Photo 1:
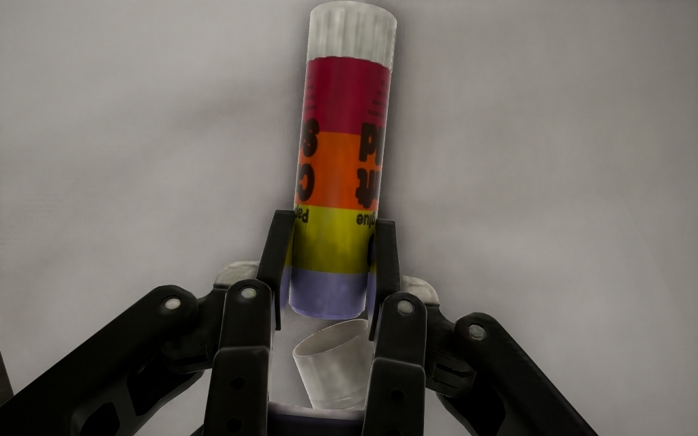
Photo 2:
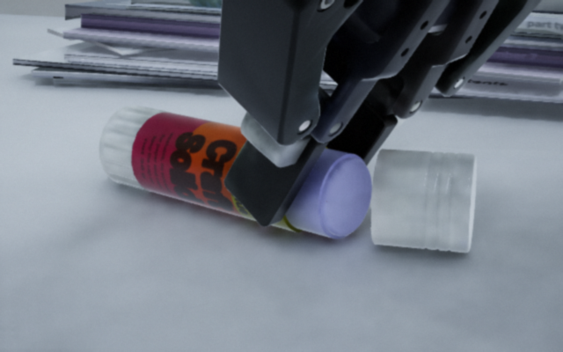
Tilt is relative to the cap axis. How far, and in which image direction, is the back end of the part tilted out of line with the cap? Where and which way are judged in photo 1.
26° to the right
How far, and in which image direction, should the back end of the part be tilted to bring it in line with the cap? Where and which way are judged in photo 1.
26° to the left
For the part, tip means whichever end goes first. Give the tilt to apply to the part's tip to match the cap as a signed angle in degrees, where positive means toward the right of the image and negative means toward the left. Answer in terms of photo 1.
+26°
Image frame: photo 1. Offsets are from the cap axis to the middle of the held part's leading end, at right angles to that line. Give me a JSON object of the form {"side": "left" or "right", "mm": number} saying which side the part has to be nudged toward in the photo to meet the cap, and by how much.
{"side": "left", "mm": 1.7}
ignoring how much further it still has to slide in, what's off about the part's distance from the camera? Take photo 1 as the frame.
it's too far
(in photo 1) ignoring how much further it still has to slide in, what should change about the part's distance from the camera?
make it closer
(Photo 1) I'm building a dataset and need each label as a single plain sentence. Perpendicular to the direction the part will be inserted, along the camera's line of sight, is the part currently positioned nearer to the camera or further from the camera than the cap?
It is positioned further from the camera.
